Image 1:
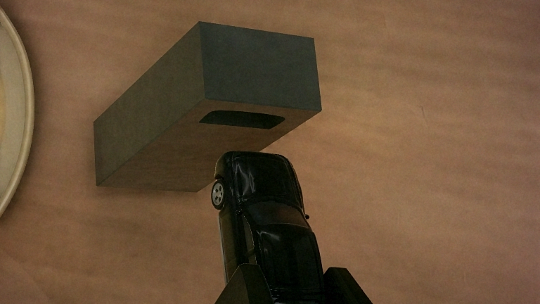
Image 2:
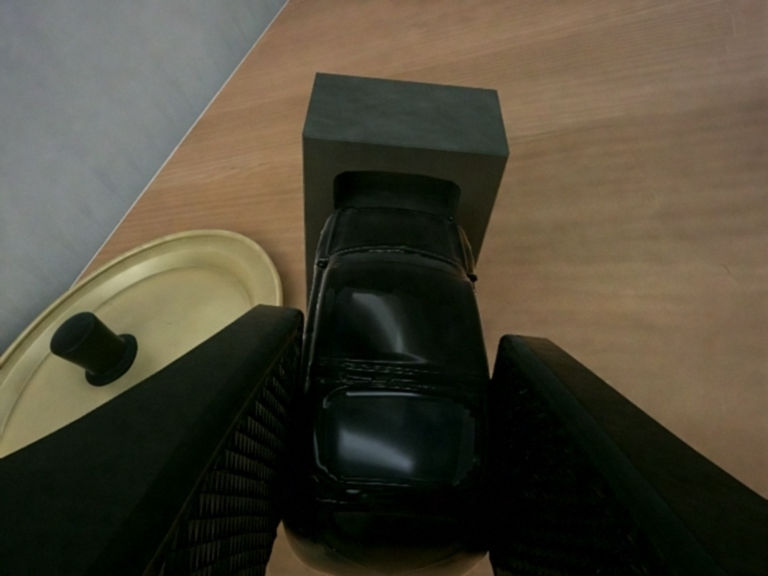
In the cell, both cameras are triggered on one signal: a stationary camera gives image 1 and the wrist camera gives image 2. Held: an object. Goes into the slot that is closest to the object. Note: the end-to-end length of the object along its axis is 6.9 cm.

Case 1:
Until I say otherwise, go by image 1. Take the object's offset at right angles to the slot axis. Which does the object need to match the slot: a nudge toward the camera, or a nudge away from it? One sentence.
It needs a nudge away from the camera.

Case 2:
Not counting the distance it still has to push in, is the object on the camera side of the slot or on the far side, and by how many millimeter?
On the camera side, 5 mm.

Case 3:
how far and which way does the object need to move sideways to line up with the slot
2 mm left

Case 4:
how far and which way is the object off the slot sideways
2 mm right

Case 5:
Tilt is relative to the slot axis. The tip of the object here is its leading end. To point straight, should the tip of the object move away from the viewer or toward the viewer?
toward

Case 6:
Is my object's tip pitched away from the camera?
Yes.

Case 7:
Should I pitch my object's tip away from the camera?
No.

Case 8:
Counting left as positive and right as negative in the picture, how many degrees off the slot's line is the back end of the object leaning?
-3°
